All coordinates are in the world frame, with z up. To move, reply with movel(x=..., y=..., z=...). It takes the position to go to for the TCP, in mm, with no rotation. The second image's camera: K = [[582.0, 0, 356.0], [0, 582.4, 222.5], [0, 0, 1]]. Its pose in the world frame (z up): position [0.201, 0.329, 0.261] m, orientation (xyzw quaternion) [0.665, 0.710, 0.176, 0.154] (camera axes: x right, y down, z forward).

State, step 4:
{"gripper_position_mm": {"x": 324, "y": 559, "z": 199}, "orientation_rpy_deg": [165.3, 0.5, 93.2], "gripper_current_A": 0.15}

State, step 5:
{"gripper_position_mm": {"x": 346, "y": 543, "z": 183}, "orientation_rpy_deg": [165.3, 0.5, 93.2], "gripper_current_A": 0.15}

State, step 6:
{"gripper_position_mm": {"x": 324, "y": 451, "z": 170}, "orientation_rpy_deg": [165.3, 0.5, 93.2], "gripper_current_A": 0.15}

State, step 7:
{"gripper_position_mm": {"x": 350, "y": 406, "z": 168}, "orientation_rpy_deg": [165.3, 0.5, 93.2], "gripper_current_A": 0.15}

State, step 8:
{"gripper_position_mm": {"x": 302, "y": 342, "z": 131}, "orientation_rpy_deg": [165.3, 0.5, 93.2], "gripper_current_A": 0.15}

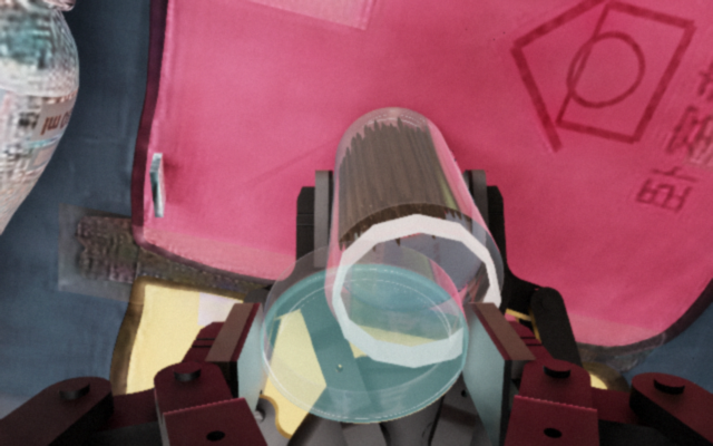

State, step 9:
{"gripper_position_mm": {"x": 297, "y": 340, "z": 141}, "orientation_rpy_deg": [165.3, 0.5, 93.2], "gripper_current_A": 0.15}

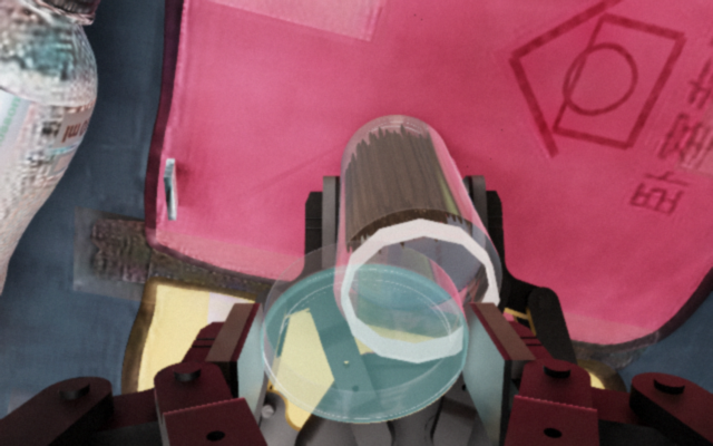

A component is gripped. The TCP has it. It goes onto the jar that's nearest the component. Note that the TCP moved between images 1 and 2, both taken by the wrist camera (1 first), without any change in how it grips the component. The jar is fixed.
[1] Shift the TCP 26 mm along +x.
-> movel(x=323, y=340, z=141)

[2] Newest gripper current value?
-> 0.15 A
